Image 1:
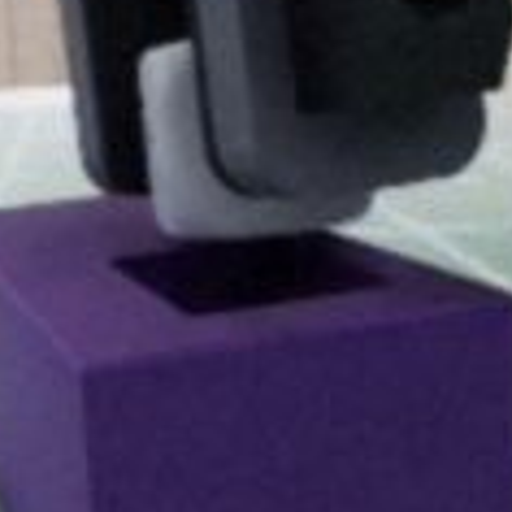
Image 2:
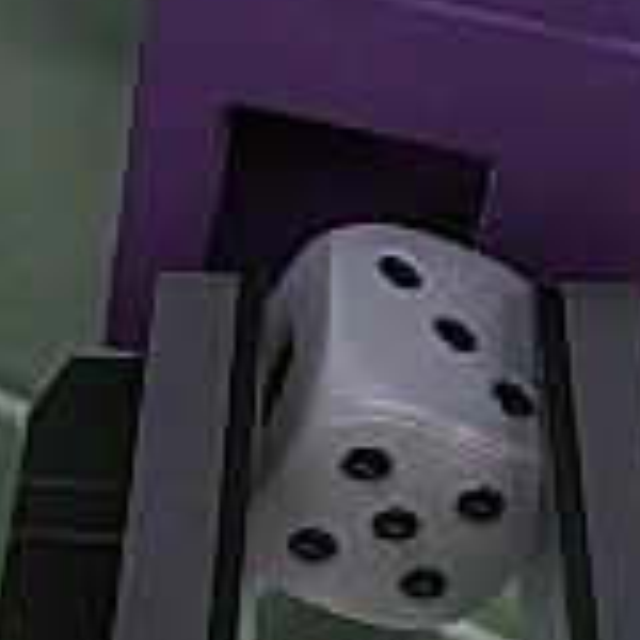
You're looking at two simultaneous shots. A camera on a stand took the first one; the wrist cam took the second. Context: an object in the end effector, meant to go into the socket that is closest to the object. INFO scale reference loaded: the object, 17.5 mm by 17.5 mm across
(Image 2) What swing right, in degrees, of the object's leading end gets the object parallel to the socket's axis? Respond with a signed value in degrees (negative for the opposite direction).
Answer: 8.3
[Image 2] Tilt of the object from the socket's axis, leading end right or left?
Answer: left
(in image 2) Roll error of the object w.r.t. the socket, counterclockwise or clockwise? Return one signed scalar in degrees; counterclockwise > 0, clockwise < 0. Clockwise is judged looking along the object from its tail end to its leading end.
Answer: -17.3
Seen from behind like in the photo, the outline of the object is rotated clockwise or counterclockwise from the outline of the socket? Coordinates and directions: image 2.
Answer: clockwise
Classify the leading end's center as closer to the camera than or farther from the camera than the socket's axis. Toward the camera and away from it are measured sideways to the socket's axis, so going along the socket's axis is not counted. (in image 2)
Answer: farther
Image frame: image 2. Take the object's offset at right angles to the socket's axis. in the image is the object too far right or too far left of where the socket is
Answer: too far right
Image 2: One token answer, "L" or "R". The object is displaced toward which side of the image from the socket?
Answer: R
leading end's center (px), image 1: [258, 226]
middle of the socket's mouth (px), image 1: [239, 270]
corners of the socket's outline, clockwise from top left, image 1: [103, 259], [277, 235], [404, 284], [190, 317]
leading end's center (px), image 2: [393, 327]
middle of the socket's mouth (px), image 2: [339, 236]
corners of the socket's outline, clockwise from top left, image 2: [220, 99], [500, 159], [452, 366], [187, 309]
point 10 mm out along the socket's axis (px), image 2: [314, 340]
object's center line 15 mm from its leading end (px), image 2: [395, 498]
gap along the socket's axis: 2 mm
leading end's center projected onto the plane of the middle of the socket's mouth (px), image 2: [398, 303]
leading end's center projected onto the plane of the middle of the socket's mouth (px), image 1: [259, 251]
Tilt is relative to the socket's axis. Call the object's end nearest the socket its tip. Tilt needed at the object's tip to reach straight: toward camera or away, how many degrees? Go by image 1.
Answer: Away, 7.1°
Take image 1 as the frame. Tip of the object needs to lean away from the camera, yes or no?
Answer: Yes
